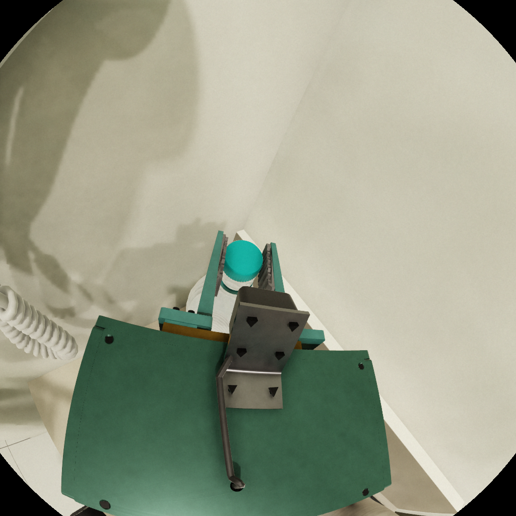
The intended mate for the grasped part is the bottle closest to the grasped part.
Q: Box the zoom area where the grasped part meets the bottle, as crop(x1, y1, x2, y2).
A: crop(190, 240, 290, 340)
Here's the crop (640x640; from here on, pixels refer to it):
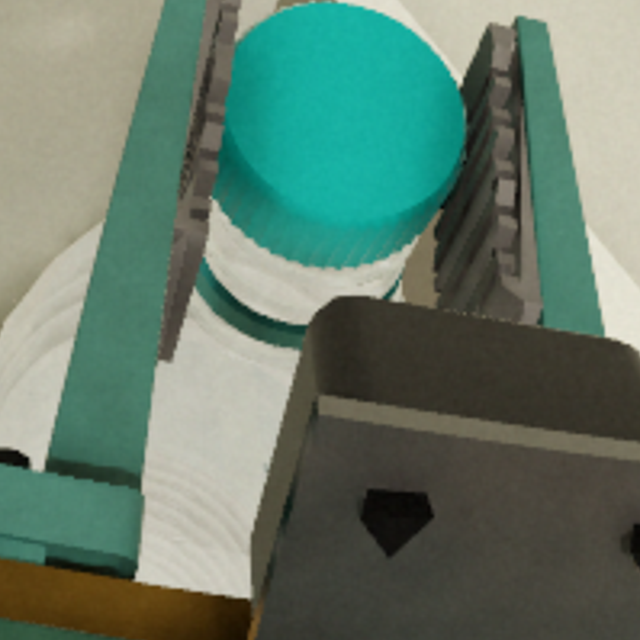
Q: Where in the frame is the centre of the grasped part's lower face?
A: (323, 152)
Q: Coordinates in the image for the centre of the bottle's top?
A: (320, 187)
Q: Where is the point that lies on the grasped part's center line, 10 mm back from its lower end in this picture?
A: (342, 113)
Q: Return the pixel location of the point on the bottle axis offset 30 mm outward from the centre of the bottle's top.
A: (392, 38)
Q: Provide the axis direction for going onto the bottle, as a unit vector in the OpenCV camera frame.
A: [-0.32, 0.58, 0.74]
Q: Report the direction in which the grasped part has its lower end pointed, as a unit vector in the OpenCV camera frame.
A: [-0.29, 0.48, 0.83]
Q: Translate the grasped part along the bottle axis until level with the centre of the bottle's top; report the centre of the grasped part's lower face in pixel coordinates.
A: (316, 167)
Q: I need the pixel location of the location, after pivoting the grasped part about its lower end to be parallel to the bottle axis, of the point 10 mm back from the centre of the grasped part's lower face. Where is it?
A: (345, 105)
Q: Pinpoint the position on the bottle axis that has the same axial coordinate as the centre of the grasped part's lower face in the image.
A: (327, 172)
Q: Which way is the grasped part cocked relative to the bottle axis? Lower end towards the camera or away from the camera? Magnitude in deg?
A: 8.0° away
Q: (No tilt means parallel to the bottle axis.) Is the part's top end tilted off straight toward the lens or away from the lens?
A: Toward the lens, 8.0 degrees.
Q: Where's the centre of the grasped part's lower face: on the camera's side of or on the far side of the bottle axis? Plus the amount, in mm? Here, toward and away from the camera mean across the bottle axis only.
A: 2.6 mm to the far side
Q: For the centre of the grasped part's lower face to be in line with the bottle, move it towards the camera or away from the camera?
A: Towards
